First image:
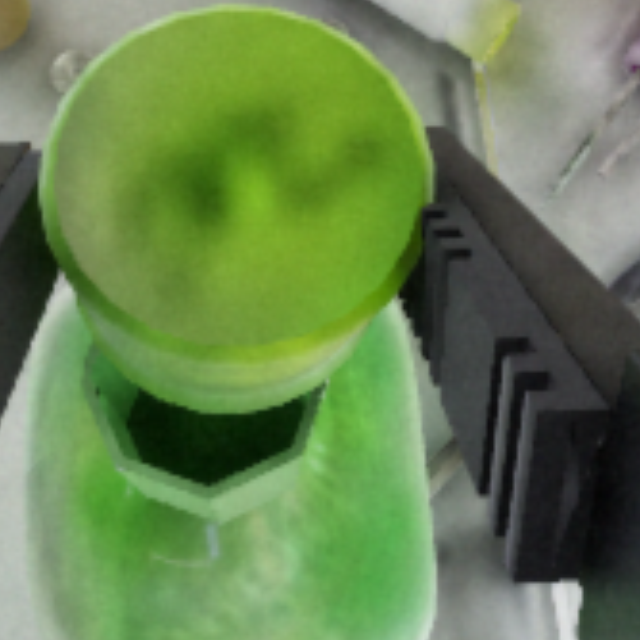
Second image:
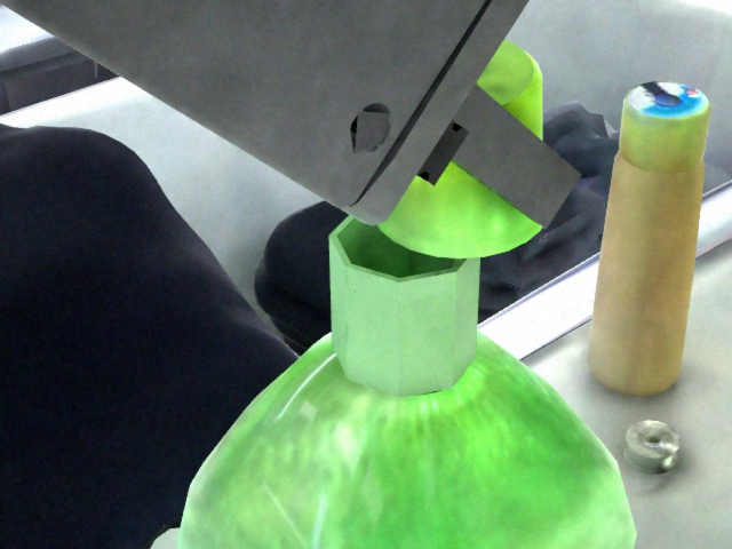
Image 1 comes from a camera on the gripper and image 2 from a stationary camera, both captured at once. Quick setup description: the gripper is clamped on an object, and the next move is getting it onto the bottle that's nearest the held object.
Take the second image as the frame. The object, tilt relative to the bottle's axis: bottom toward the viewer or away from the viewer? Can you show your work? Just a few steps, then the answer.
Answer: Bottom at (460, 205)
10 mm back along its center line: (459, 164)
If it were straight, that would be at (462, 163)
The difference has a component of 1.6 px toward the viewer
At about 2.57 px/mm, that's 1.6 / 2.57 = 0.6 mm
Its upper end leans asin(0.6 / 10) = 3° that way, so its bottom points away from the viewer
Answer: Away

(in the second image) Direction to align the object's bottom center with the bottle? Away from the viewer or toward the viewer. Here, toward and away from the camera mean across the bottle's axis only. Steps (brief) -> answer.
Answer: The second image: bottom at (460, 205), bottle at (405, 238)
The first image: bottom at (227, 261), bottle at (205, 369)
Let g be the gap along the axis, d the offset away from the second image's camera, and s the offset to the right in the second image
s ≈ 11.2 mm
In the second image it looks 6.8 mm out along the axis: 0.83 g + 0.56 d - 0.01 s = 6.8
In the first image it looks 12.1 mm out along the axis: 0.26 g + 0.78 d + 0.58 s = 12.1
Solving: g = 4.5 mm, d = 5.7 mm
Answer: Toward

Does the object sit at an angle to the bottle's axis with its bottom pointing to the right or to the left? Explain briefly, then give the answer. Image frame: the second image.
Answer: Bottom at (460, 205)
10 mm back along its center line: (459, 164)
If it were straight, that would be at (462, 163)
The difference has a component of 3.3 px to the left
At about 5.0 px/mm, that's 3.3 / 5.0 = 0.7 mm
Its upper end leans asin(0.7 / 10) = 4° that way, so its bottom points to the right
Answer: Right

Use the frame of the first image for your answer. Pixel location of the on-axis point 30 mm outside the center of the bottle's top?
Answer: (185, 285)

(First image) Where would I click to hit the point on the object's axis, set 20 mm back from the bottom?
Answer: (221, 204)

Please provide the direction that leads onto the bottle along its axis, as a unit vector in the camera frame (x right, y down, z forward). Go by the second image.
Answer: [0.01, 0.82, 0.58]

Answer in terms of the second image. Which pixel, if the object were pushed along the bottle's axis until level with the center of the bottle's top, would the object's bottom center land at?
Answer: (460, 223)

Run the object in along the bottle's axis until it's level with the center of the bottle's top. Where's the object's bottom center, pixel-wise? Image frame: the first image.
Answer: (229, 274)

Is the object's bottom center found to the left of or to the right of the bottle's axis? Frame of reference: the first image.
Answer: Right

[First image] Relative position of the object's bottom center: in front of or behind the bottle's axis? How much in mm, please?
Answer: Behind, 11.7 mm
